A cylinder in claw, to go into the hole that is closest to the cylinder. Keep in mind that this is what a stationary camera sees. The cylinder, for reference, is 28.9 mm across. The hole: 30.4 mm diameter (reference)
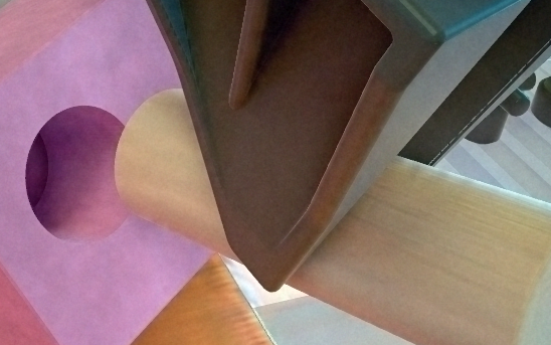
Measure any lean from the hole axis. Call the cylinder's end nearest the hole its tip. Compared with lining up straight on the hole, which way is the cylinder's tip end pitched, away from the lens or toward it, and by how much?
Toward the lens, 6°
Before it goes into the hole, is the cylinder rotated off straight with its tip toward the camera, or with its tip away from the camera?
It's rotated with its tip toward the camera.
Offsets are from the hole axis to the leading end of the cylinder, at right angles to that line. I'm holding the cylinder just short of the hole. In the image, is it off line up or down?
up
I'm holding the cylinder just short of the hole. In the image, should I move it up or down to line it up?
down
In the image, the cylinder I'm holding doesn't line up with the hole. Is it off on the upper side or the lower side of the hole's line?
upper
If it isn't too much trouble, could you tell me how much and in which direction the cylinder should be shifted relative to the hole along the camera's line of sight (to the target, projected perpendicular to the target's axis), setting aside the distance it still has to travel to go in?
10 mm toward the camera
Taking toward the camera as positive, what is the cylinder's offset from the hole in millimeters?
-10 mm
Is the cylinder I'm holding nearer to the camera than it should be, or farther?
It's farther than it should be.
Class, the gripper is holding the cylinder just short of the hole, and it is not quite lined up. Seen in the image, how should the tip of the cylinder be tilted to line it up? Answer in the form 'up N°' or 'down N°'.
down 13°
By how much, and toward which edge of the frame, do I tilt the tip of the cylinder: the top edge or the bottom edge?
13° toward the bottom edge
